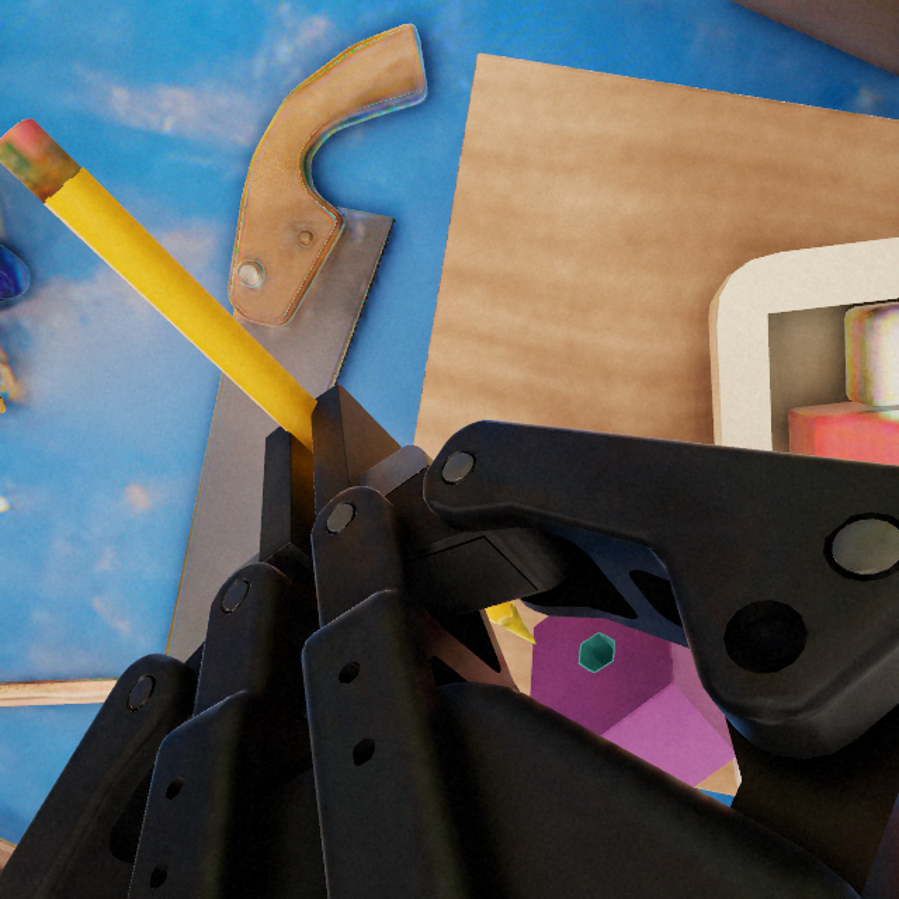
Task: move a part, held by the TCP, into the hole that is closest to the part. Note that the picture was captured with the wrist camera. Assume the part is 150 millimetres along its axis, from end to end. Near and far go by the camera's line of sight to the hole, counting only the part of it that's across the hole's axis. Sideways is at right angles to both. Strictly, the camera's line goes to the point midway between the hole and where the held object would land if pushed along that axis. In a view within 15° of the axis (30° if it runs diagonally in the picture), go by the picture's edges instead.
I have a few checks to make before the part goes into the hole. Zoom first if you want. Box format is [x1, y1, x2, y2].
[440, 570, 630, 760]
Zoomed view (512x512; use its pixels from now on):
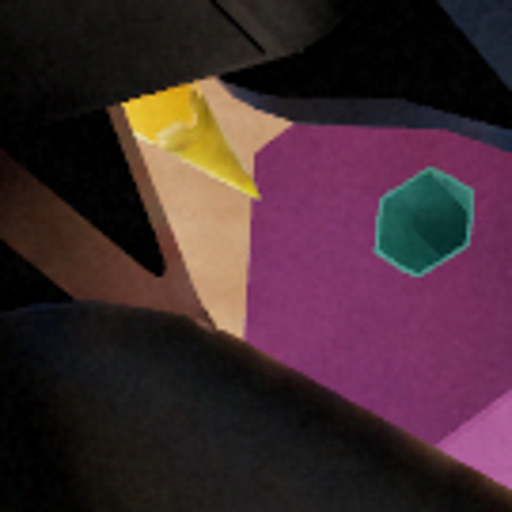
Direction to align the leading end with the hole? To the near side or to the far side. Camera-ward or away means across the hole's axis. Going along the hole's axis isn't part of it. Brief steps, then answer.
Leading end at (258, 196), hole at (423, 221)
Gap along the axis ≈ 15.8 mm
Pushed straight in, it lands at (337, 270)
Its miss has a component of 31.0 px to the far side
Scale that way ≈ 8.57 px/mm
Offset = 31.0 / 8.57 = 3.6 mm
Answer: Near side
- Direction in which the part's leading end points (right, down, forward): [0.57, 0.63, 0.53]
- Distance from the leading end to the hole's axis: 10.0 mm
